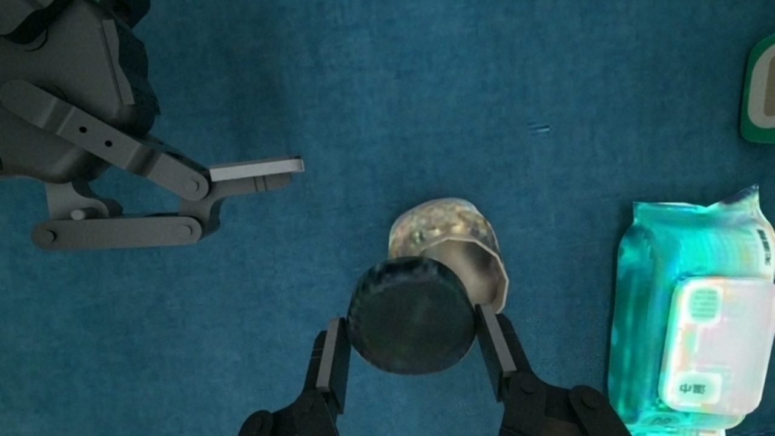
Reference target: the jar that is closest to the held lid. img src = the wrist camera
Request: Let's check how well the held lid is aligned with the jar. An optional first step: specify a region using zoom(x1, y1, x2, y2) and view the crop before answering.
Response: zoom(270, 136, 570, 436)
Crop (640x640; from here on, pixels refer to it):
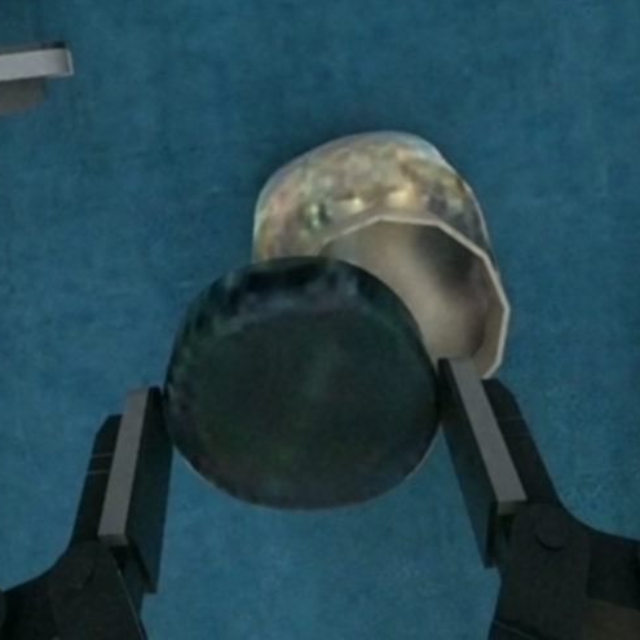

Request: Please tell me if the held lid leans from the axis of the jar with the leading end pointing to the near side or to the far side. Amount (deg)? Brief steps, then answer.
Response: If it were straight, the held lid would be seen about 26° from end-on
It's seen about 42° from end-on
Its rear end leans 42 - 26 = 16° to the far side, so its leading end points to the near side
=> near side, 16°

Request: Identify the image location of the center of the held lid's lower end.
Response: (300, 371)

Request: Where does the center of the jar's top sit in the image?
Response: (394, 324)

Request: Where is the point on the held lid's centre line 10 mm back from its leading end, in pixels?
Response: (302, 400)

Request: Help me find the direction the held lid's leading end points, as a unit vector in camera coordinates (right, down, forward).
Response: [0.01, -0.42, 0.91]

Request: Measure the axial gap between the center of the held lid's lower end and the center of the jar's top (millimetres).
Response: 16.3 mm

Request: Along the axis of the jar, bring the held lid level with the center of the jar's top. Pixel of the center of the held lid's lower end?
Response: (298, 343)

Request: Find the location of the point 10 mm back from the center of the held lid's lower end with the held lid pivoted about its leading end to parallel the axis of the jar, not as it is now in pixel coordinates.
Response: (301, 390)
